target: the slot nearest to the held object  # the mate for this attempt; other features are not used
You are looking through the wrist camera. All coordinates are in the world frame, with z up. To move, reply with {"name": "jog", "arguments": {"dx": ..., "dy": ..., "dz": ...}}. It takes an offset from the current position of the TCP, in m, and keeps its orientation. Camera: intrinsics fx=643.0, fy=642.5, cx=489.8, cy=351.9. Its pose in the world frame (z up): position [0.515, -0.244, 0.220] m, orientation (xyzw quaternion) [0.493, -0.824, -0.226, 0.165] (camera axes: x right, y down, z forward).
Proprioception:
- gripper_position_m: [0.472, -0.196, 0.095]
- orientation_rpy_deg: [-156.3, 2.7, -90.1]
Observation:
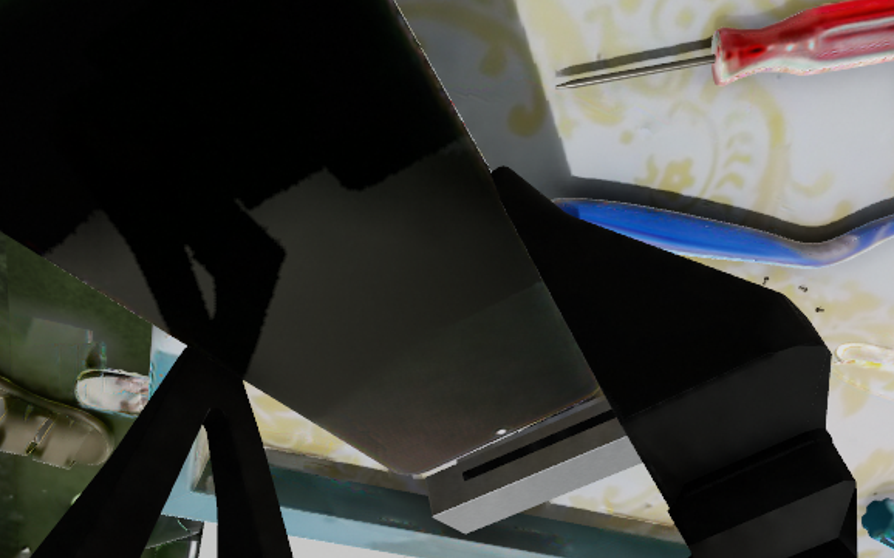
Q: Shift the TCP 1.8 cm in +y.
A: {"name": "jog", "arguments": {"dx": 0.000, "dy": 0.018, "dz": 0.000}}

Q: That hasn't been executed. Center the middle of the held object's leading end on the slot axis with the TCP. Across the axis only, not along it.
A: {"name": "jog", "arguments": {"dx": 0.003, "dy": -0.008, "dz": -0.006}}
